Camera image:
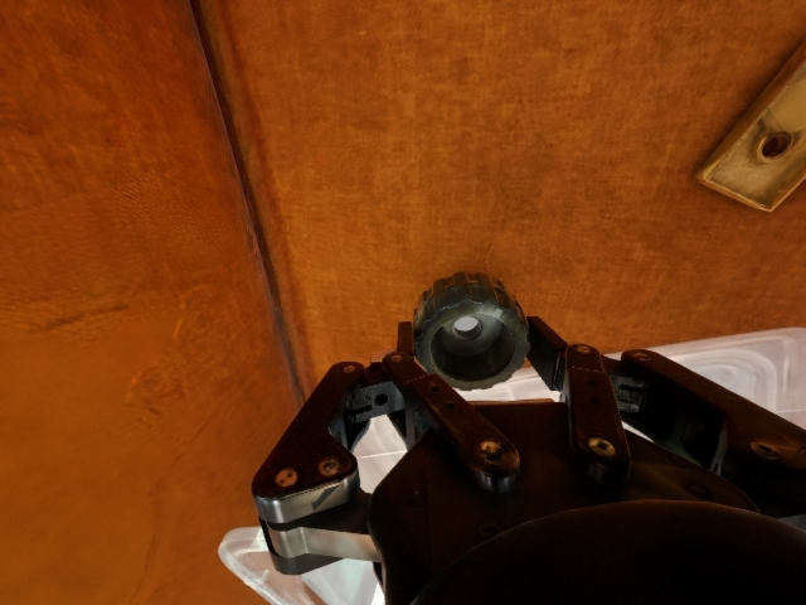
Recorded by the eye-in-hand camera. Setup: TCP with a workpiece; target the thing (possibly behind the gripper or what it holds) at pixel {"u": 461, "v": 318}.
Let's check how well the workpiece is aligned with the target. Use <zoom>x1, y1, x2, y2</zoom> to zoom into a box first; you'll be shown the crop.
<zoom>410, 240, 560, 390</zoom>
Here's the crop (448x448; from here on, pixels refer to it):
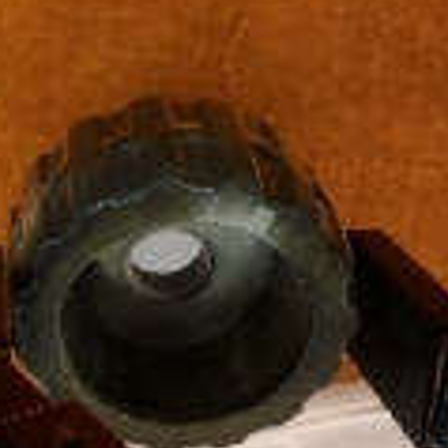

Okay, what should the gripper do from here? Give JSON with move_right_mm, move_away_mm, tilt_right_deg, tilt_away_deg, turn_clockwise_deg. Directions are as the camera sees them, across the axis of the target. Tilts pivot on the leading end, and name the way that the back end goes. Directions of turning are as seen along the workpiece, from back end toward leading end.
{"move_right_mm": -1.9, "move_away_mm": 0.6, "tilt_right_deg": -4, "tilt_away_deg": 0, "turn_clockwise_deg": 0}
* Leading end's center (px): (163, 237)
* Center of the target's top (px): (152, 235)
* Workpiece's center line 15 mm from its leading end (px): (172, 281)
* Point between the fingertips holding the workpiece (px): (160, 278)
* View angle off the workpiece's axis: 32°
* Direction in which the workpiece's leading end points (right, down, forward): [0.07, -0.48, 0.88]
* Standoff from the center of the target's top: 2.0 mm
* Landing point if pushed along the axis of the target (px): (162, 232)
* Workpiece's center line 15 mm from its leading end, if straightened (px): (167, 281)
